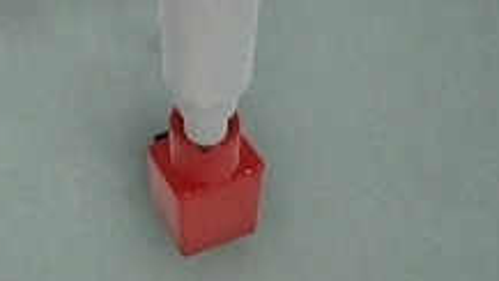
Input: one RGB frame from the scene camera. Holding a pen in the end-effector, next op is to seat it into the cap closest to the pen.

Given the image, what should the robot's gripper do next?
Shift the pen 6 mm away from the camera. Then slide it straight in.
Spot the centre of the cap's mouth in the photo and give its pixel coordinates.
(204, 121)
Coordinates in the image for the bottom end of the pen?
(205, 149)
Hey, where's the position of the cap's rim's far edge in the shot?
(204, 99)
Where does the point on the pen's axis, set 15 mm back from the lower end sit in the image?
(206, 88)
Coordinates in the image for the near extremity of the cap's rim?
(204, 144)
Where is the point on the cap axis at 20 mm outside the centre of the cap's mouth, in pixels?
(204, 35)
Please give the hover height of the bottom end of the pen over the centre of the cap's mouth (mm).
2
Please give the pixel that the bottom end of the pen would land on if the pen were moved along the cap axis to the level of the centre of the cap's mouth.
(205, 157)
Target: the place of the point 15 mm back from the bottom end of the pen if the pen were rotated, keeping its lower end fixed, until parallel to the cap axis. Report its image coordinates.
(205, 87)
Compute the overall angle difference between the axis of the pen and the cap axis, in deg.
1
